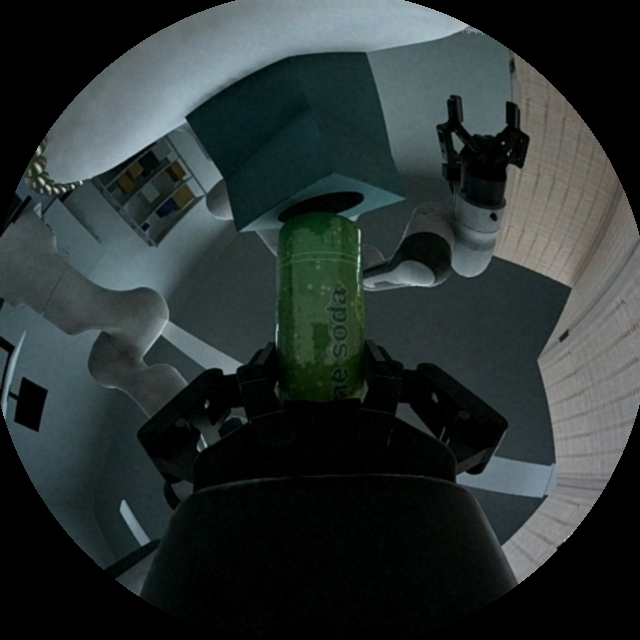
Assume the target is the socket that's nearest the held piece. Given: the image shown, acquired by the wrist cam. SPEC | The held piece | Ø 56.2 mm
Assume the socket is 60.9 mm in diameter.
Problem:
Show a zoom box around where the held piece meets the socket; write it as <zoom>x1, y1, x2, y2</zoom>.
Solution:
<zoom>120, 120, 430, 430</zoom>
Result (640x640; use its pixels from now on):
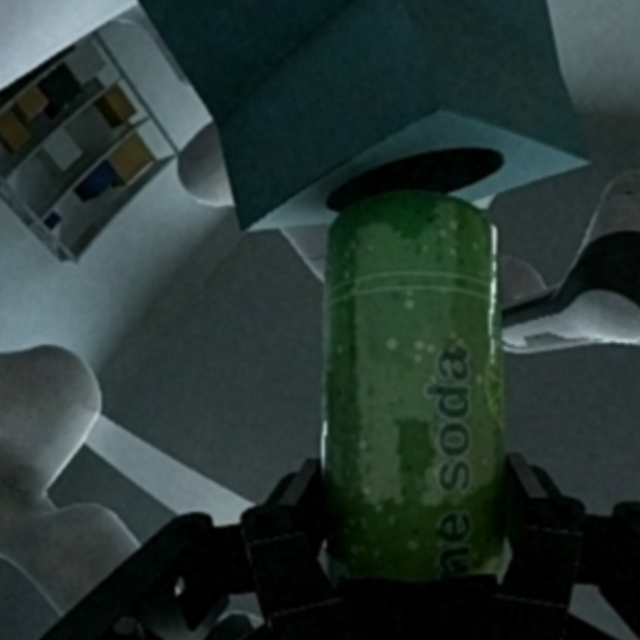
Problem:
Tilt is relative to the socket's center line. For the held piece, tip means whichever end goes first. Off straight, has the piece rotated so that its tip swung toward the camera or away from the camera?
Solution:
Away from the camera
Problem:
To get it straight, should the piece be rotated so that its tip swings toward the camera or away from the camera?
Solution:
Toward the camera
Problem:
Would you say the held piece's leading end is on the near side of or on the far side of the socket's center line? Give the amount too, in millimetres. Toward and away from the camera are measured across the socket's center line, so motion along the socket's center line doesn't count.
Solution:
Can't tell exactly from this view: probably between 5 mm to the near side and 7 mm to the far side. A closer look or another angle would help.
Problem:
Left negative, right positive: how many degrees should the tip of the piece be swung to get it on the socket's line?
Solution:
-13°
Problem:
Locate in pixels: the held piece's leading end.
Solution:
(411, 223)
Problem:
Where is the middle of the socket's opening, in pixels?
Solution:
(416, 183)
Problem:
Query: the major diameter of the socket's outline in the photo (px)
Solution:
186 px
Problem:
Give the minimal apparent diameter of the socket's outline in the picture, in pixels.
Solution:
46 px
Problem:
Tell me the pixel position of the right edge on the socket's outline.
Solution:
(505, 162)
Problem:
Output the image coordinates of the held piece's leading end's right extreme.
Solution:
(485, 219)
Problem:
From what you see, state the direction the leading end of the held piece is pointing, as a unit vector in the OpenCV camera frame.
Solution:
[-0.01, -1.00, 0.05]
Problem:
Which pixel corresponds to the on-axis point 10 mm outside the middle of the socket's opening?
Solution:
(424, 210)
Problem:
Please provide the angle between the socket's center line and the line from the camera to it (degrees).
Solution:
75°
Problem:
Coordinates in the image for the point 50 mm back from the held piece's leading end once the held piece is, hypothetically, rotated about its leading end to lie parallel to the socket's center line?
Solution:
(449, 365)
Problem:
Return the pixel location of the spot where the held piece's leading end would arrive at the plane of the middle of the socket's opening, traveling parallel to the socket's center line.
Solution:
(401, 189)
